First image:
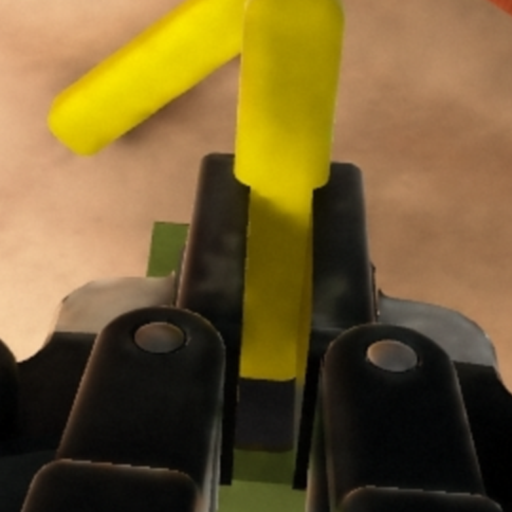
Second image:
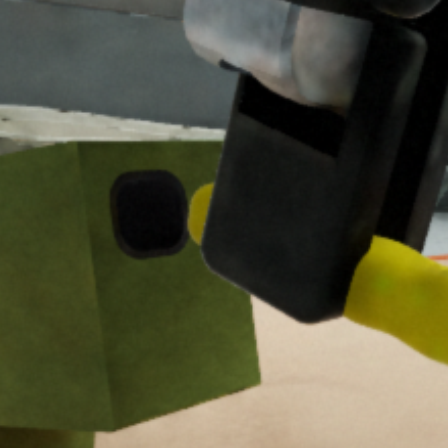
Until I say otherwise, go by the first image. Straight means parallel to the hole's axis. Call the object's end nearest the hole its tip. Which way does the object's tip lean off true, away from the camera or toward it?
Toward
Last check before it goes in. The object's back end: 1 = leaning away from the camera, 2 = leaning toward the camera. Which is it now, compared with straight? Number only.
1
